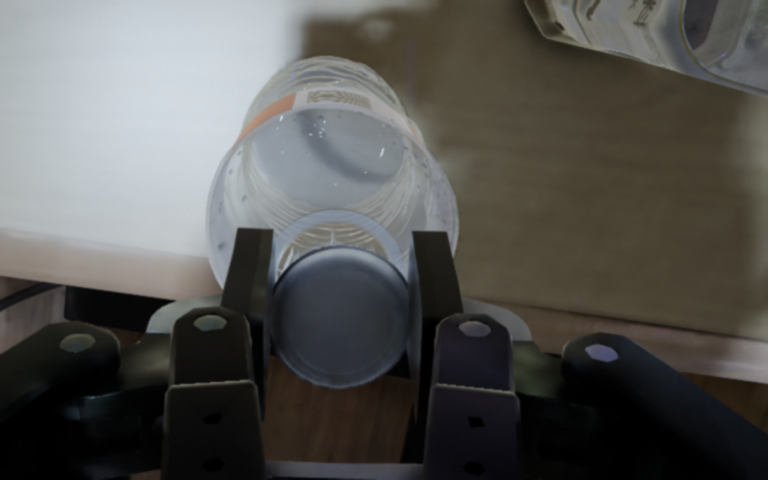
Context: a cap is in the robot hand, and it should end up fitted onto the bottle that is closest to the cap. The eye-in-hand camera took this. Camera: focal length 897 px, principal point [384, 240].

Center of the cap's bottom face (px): [341, 314]
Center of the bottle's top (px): [333, 294]
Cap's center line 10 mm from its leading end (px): [342, 319]
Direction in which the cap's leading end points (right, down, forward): [-0.06, 0.01, 1.00]
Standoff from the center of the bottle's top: 12 mm
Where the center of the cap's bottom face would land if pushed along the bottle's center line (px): [340, 294]
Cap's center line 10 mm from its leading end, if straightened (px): [342, 334]
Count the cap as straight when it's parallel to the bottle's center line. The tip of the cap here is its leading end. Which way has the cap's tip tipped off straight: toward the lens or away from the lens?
Away from the lens, by 17°.
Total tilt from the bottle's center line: 17°
